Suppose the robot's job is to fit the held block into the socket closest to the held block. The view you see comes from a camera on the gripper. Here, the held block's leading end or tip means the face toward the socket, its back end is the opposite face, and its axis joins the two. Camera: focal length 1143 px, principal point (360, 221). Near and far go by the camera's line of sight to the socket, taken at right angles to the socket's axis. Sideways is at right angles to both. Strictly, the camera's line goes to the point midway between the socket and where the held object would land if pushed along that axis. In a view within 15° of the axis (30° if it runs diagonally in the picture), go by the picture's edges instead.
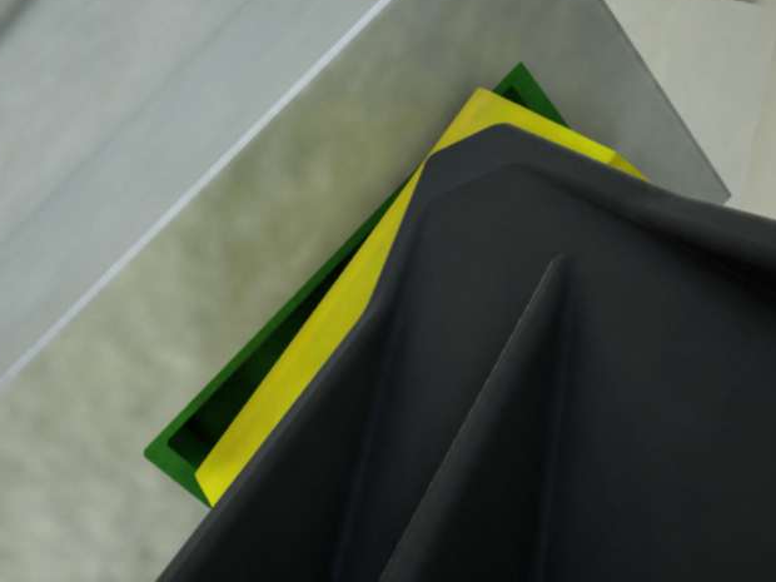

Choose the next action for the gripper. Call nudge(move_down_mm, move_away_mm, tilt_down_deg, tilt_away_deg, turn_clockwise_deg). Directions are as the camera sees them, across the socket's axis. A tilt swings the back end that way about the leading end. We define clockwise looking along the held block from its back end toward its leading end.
nudge(-0.1, 2.0, 1, 1, 9)
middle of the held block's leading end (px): (413, 337)
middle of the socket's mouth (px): (414, 336)
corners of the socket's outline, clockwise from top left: (511, 84), (632, 246), (323, 571), (162, 441)
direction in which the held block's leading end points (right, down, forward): [-0.41, -0.27, 0.87]
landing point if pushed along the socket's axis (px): (404, 329)
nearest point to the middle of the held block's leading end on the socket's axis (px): (423, 344)
